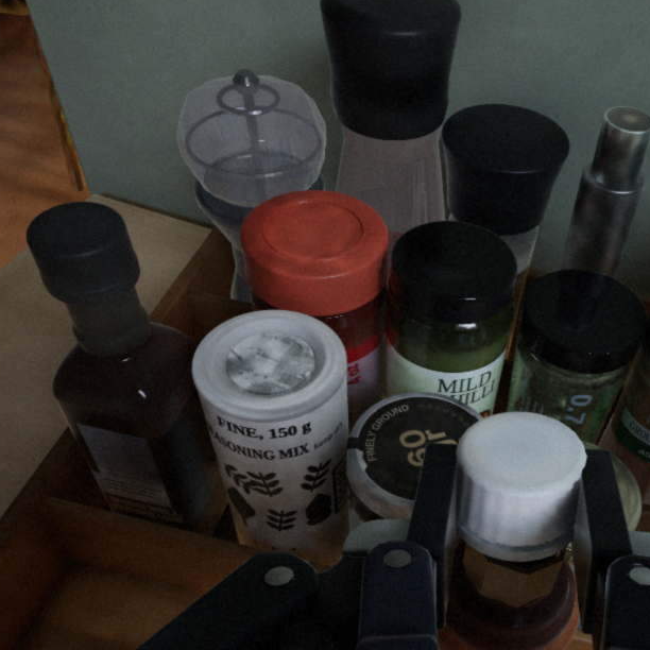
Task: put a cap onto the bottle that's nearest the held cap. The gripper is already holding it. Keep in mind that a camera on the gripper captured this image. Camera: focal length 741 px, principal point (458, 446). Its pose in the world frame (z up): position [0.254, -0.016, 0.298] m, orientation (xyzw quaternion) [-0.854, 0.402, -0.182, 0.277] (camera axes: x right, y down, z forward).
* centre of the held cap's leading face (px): (515, 512)
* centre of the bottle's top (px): (521, 527)
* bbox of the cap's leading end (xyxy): [450, 468, 581, 562]
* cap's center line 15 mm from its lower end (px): (519, 463)
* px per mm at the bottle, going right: 4.3
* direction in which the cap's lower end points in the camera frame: [-0.01, 0.76, 0.65]
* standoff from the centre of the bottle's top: 6 mm
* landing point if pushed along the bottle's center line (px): (512, 525)

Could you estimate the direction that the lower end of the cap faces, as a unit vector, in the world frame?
[-0.11, -0.18, -0.98]

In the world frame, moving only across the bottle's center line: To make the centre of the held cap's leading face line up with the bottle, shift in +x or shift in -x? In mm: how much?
+x, 1 mm

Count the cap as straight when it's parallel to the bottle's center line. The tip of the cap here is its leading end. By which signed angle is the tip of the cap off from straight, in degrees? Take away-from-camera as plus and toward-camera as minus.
-10°

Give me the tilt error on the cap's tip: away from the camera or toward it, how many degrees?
Toward the camera, 10°

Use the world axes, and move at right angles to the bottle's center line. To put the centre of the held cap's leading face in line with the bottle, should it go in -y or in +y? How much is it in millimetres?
-y, 2 mm

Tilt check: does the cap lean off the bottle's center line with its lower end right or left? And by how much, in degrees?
right, 7°

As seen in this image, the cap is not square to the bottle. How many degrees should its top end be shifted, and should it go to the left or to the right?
7 degrees, to the right

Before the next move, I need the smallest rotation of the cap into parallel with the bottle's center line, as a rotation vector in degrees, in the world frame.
[10, -6, 0]
